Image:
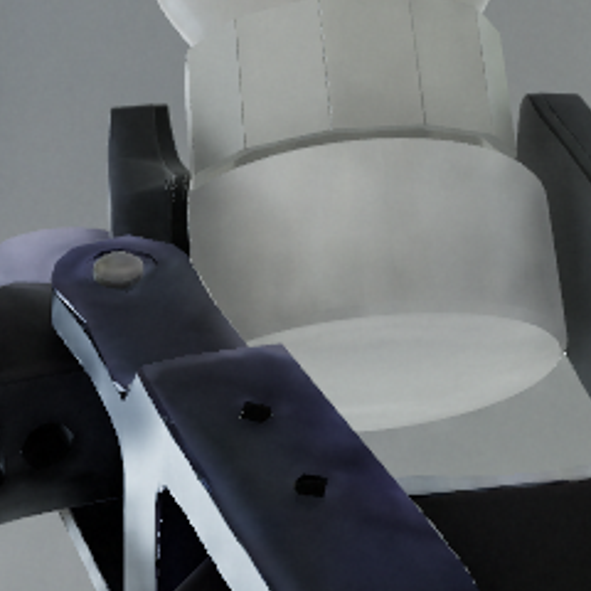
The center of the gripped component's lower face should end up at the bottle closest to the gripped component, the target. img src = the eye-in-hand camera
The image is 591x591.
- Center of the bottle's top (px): [353, 179]
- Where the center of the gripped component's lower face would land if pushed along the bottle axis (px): [349, 178]
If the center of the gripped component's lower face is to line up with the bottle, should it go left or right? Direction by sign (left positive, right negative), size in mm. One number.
0
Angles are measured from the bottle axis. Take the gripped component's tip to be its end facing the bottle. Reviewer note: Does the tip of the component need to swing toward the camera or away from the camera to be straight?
The tip needs to swing 10° toward the camera.
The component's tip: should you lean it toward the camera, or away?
toward
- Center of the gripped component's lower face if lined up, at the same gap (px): [357, 227]
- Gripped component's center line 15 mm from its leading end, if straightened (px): [365, 355]
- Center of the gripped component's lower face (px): [354, 226]
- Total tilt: 10°
